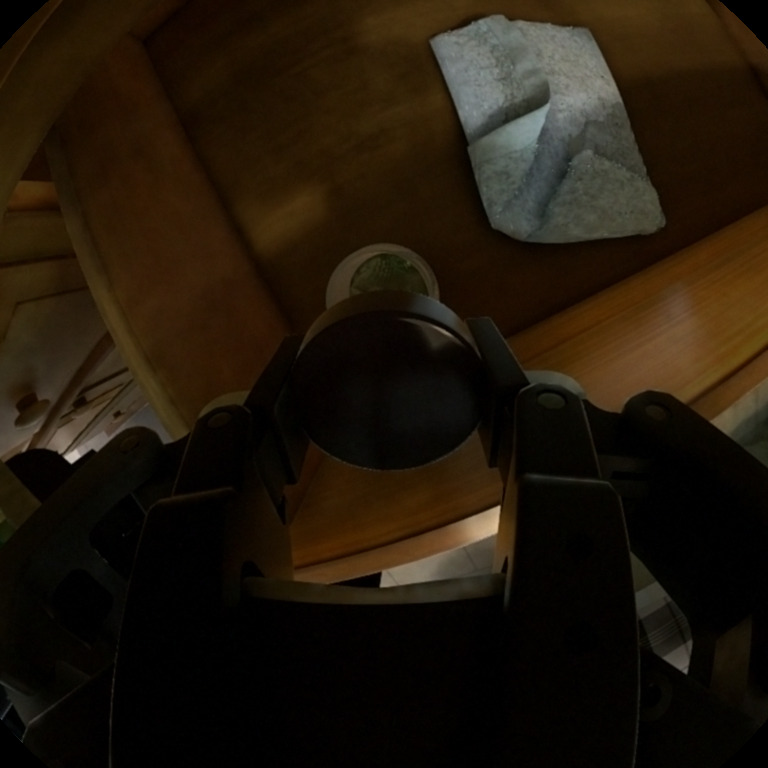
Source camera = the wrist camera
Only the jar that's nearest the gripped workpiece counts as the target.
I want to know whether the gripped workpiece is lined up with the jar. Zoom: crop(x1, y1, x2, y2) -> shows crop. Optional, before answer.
crop(220, 160, 550, 490)
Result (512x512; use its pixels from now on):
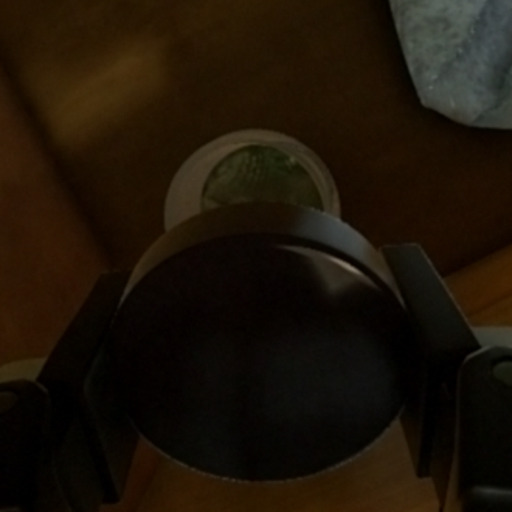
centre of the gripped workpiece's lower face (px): (261, 333)
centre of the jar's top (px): (247, 219)
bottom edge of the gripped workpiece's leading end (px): (261, 434)
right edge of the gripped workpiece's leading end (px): (400, 331)
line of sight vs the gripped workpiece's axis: 34°
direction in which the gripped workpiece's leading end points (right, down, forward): [0.02, -0.58, 0.81]
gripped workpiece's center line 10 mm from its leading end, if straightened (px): (254, 355)
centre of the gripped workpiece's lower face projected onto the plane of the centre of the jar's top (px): (278, 278)
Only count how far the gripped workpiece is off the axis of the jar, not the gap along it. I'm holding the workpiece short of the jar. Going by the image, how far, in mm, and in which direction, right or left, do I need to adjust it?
7.0 mm, left
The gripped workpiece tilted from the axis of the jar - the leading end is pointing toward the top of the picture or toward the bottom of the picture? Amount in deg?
16° up
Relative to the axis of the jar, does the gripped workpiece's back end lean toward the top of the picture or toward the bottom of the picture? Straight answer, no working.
down
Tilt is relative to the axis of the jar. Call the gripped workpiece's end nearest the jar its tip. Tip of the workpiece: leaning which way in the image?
Left
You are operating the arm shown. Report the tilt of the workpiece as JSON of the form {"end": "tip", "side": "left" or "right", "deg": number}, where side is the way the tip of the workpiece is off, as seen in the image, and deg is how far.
{"end": "tip", "side": "left", "deg": 5}
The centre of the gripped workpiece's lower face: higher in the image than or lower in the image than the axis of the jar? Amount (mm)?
13.4 mm lower
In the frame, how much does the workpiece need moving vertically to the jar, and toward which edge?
13.4 mm, toward the top edge
